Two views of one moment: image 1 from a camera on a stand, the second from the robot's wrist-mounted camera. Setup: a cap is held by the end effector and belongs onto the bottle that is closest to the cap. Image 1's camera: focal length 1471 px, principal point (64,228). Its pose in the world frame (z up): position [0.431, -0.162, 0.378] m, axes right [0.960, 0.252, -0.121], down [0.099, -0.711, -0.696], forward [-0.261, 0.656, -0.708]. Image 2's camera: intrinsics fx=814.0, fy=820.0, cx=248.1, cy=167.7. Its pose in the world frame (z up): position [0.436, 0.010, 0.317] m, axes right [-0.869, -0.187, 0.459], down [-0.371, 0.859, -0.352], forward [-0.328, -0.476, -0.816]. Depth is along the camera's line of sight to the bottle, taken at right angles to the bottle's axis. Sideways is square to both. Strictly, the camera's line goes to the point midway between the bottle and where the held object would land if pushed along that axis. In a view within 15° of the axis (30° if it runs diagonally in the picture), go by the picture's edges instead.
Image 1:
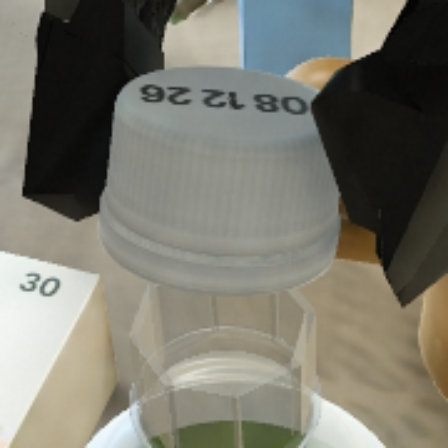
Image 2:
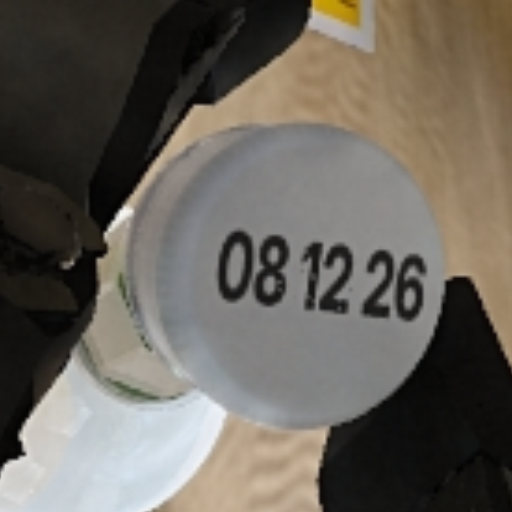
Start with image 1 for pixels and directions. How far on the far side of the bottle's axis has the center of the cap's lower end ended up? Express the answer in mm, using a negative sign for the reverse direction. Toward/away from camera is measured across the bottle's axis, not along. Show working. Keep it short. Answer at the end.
Image 1: leading end at (214,245), bottle at (221,323)
Image 2: leading end at (253,258), bottle at (200,283)
Let g be the gap along the axis, d the offset away from image 1's camera, and s the offset to the right in image 1
s ≈ -0.2 mm
In image 1 it looks 10.5 mm out along the axis: 0.65 g + 0.76 d = 10.5
In image 2 it looks 7.1 mm out along the axis: 0.47 g - 0.48 d - 0.74 s = 7.1
Solving: g = 15.4 mm, d = 0.6 mm
Final answer: 0.6

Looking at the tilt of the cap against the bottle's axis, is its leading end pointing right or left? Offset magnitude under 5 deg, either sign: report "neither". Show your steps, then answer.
Leading end at (214,245)
20 mm back along its center line: (231,107)
If it were straight, that would be at (207,136)
The difference has a component of 26.9 px right
At about 7.87 px/mm, that's 26.9 / 7.87 = 3.4 mm
Its tail end leans asin(3.4 / 20) = 10° that way, so its leading end points left
Final answer: Left

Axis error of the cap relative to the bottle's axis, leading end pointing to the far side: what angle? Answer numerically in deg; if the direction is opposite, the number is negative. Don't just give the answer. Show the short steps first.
If it were straight, the cap would be seen about 44° from end-on
It's seen about 65° from end-on
Its tail end leans 65 - 44 = 21° to the far side, so its leading end points to the near side
Final answer: -21
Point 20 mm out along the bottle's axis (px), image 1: (215,225)
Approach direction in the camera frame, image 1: [0.12, 0.70, 0.71]
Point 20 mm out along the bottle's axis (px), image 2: (269,243)
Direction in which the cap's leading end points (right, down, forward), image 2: [-0.28, 0.03, 0.96]
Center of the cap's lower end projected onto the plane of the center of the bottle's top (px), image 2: (201,288)
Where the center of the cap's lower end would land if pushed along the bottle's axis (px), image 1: (219,320)
